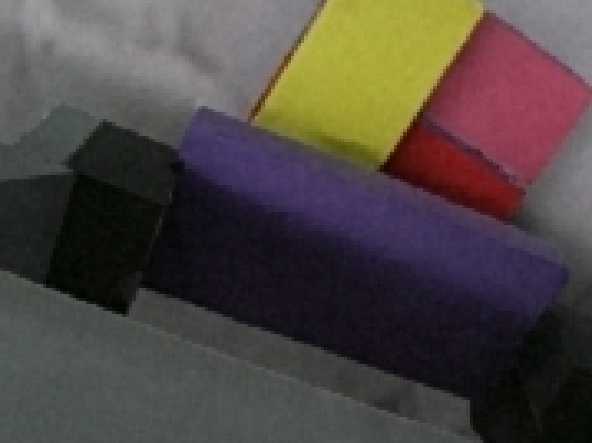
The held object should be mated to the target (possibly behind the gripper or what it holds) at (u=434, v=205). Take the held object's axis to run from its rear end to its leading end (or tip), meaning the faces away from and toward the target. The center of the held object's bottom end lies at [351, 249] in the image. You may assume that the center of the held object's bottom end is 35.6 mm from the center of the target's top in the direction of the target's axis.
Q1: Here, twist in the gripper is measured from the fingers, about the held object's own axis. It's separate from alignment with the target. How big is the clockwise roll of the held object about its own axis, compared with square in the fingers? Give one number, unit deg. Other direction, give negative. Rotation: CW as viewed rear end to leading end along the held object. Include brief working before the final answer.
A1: Across its leading end, its midline runs from [169, 183] to [517, 312]
Square in the fingers, that would run from [170, 178] to [515, 315]
So it's rolled about 1° counterclockwise
=> -1
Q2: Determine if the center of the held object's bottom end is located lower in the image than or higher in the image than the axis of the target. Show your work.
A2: Leading end at [351, 249], target at [434, 205]
Gap along the axis ≈ 35.6 mm
Pushed straight on, it lands at [344, 178]
Its miss has a component of 27.2 px up in the image
Scale that way ≈ 6.25 px/mm
Offset = 27.2 / 6.25 = 4.4 mm
=> higher
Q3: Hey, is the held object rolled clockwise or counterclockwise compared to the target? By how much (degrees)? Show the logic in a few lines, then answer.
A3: Across its leading end, its midline runs from [169, 183] to [517, 312]
Matched to the target, that would run from [181, 155] to [501, 334]
So it's rolled about 9° counterclockwise
=> counterclockwise, 9°
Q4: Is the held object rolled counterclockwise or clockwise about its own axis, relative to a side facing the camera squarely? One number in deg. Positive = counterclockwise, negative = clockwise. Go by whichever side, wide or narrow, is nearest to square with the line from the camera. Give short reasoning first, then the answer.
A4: Across its leading end, its midline runs from [169, 183] to [517, 312]
Square to the camera, that would run from [163, 264] to [540, 236]
So it's rolled about 27° clockwise
=> -27
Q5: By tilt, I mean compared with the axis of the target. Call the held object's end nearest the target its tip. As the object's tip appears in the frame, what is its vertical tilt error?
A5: Tip tilted up
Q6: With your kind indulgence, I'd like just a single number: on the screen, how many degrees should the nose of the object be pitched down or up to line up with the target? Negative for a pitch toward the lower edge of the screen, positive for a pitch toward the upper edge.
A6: -8°
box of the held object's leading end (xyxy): [144, 102, 557, 374]
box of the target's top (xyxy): [337, 112, 529, 291]
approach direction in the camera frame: [-0.04, -0.37, 0.93]
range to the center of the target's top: 12.7 cm
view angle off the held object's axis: 26°
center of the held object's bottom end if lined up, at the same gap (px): [473, 284]
